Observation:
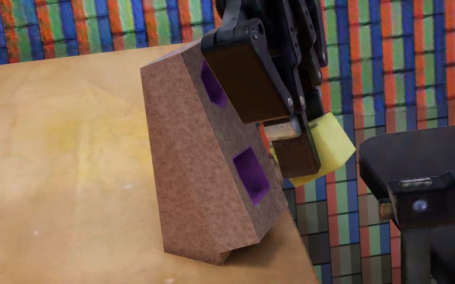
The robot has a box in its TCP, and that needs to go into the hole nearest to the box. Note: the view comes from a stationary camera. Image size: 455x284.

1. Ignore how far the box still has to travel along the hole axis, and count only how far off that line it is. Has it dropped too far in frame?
No
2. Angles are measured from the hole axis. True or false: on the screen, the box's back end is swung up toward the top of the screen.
True
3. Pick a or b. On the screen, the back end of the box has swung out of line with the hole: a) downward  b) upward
b
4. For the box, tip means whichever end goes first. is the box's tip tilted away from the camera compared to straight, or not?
yes
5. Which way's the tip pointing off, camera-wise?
Away from the camera.
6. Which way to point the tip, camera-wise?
Toward the camera.
